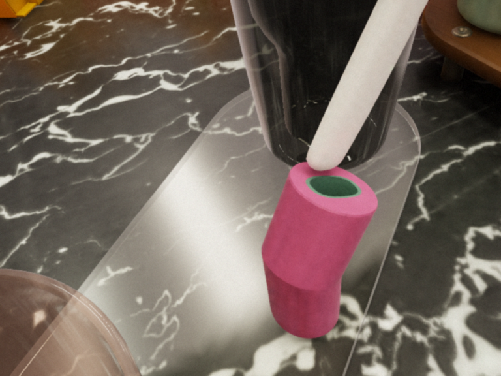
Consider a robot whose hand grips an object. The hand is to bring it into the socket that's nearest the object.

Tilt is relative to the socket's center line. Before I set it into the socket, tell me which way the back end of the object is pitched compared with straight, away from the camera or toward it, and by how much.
Toward the camera by 2°
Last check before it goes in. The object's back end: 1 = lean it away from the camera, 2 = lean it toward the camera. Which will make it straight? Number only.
1
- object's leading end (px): (318, 169)
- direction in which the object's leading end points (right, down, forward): [-0.31, 0.77, 0.55]
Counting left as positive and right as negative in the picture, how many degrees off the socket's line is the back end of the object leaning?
-4°
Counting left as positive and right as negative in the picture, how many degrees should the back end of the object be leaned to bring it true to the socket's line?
4°
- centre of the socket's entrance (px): (333, 186)
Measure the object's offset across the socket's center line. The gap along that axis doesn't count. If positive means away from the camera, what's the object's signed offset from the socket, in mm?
+3.9 mm
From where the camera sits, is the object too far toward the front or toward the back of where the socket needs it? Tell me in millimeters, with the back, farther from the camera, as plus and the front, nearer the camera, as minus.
+3.9 mm
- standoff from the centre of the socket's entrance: 1.5 mm
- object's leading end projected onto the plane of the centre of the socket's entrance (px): (317, 173)
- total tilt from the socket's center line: 4°
